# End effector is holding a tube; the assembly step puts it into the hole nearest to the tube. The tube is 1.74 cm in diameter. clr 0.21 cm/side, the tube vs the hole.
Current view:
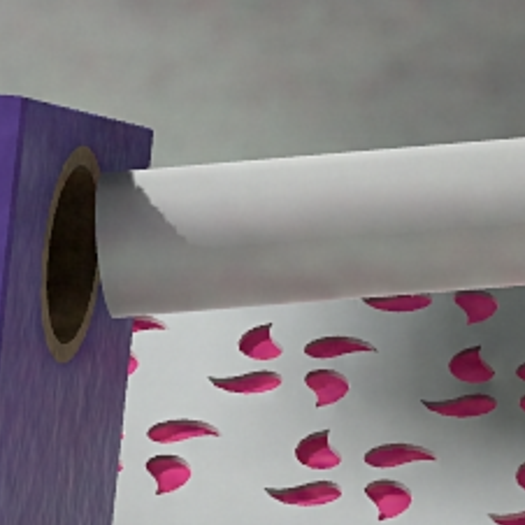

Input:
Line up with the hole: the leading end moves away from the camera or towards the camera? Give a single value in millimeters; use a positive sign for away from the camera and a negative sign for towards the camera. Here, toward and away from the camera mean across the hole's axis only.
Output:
+3
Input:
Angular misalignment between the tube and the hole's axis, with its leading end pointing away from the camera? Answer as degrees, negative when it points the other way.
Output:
-6
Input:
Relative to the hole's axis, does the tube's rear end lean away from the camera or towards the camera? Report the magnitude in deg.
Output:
Away, 6°
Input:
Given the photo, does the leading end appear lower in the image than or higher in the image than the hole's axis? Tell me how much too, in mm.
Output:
Higher, 2 mm
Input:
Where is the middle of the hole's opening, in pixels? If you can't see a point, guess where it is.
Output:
[73, 254]
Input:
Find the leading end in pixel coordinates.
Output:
[108, 245]
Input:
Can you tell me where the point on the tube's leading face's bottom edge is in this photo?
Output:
[113, 318]
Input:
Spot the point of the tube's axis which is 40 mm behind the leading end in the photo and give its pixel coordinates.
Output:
[438, 218]
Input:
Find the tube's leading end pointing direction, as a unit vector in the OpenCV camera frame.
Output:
[-0.99, 0.09, 0.13]
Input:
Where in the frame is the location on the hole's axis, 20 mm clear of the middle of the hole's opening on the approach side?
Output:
[232, 270]
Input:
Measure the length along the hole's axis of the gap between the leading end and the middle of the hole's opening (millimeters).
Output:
5 mm
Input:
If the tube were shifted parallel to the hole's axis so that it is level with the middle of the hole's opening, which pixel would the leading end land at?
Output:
[68, 241]
